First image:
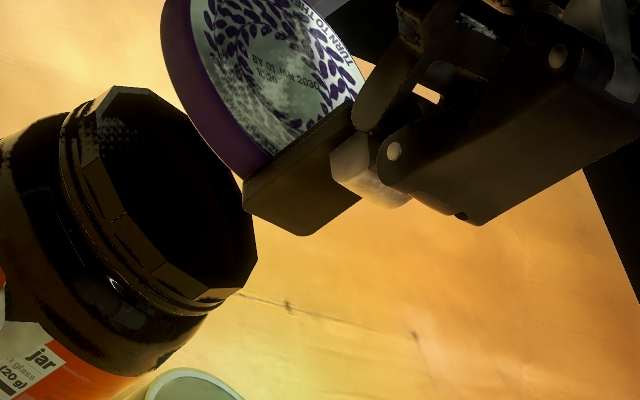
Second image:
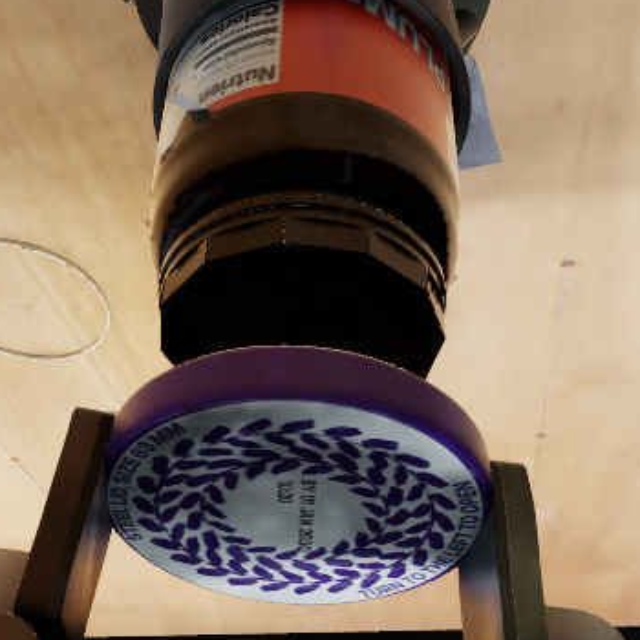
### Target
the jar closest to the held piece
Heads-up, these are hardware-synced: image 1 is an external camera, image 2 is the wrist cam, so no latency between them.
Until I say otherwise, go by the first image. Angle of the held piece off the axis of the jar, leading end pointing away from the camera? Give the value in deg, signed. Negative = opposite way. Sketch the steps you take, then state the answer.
If it were straight, the held piece would be seen about 65° from end-on
It's seen about 60° from end-on
Its tail end leans 65 - 60 = 5° towards the camera, so its leading end points away from the camera
Answer: 5
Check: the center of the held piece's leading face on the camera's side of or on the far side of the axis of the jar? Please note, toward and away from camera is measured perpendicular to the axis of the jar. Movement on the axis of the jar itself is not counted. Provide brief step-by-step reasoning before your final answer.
The first image: leading end at (259, 96), jar at (178, 185)
The second image: leading end at (297, 471), jar at (300, 344)
Let g be the gap along the axis, d the offset away from the first image's camera, and s the offset downward in the first image
s ≈ -6.7 mm
In the first image it looks 28.2 mm out along the axis: 0.88 g + 0.47 d = 28.2
In the second image it looks 0.2 mm across the axis (right is positive): 0.66 d - 0.75 s = 0.2
Solving: g = 35.9 mm, d = -7.3 mm
Answer: camera's side
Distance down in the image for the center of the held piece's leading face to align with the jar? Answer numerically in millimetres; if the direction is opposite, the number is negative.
6.7
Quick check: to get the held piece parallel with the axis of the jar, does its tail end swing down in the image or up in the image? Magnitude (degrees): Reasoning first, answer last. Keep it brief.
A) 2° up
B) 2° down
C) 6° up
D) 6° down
Leading end at (259, 96)
10 mm back along its center line: (288, 74)
If it were straight, that would be at (290, 75)
The difference has a component of 1.5 px up in the image
At about 4.19 px/mm, that's 1.5 / 4.19 = 0.4 mm
Its tail end leans asin(0.4 / 10) = 2° that way, so its leading end points down in the image
Answer: B
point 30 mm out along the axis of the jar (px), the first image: (267, 124)
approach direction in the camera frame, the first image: [-0.76, 0.50, 0.43]
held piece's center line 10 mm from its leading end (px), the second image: (294, 520)
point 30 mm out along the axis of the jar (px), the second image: (296, 470)
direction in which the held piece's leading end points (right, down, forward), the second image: [0.06, -0.79, 0.60]
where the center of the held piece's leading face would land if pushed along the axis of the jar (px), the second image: (303, 313)
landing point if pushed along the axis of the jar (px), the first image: (151, 171)
